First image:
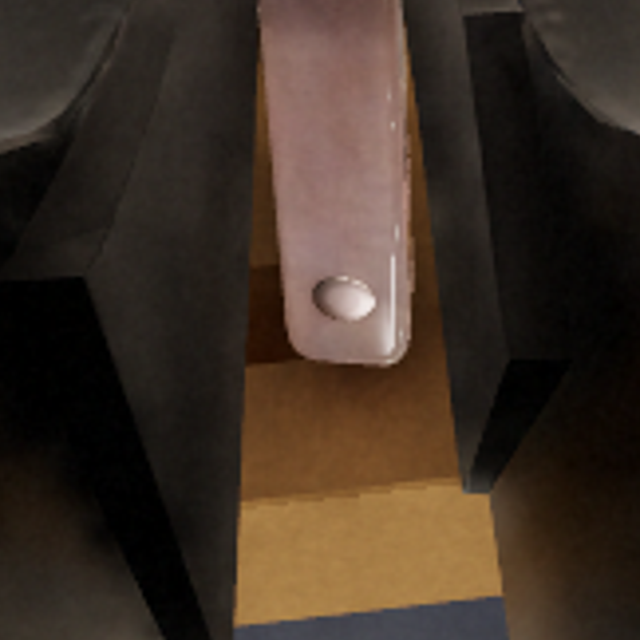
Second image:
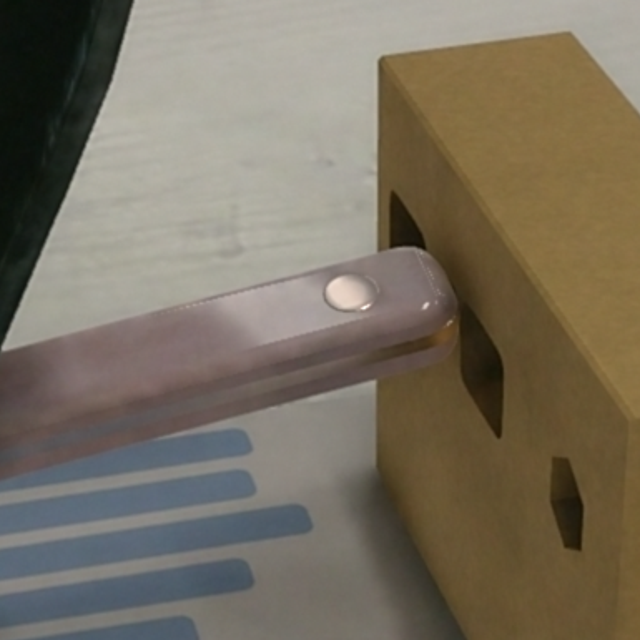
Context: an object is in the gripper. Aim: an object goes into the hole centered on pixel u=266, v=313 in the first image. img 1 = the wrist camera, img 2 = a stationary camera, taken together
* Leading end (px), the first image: (352, 343)
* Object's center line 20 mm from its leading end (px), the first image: (343, 193)
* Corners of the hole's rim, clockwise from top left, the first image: (194, 273), (330, 257), (341, 355), (198, 372)
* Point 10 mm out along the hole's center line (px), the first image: (256, 254)
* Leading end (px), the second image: (455, 295)
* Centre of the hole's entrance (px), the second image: (481, 369)
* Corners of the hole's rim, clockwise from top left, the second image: (461, 292), (504, 359), (501, 446), (459, 378)
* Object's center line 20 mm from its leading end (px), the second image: (273, 343)
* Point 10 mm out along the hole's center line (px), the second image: (389, 383)
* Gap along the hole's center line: 0.3 mm
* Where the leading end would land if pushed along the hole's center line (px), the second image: (457, 294)
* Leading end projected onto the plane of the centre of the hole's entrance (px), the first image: (353, 344)

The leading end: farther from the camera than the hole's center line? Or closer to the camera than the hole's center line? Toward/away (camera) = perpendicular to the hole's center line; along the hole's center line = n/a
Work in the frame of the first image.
Closer

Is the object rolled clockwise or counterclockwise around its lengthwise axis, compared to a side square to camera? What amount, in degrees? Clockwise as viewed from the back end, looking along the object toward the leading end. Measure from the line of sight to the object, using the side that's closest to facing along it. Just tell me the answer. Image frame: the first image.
8.5° clockwise

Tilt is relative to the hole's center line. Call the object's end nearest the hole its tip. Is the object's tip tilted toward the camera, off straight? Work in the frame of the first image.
Yes.

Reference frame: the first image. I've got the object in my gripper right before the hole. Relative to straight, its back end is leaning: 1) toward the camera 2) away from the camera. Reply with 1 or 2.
2

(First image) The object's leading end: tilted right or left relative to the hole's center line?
Left

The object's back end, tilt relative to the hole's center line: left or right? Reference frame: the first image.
Right

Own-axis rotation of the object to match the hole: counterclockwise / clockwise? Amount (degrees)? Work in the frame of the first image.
11.2° counterclockwise

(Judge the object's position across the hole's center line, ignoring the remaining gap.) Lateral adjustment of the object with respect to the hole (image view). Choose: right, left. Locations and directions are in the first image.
Left

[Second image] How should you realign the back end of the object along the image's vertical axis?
Tilt it up

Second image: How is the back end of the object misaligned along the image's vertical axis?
Tilted down

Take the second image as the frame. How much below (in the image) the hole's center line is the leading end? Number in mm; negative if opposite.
-8.1

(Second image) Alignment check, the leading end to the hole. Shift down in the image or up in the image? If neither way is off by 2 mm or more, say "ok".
Down

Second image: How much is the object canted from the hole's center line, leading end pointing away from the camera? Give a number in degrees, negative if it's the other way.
-6.2

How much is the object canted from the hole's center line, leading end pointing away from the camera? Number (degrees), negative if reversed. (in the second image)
-6.2
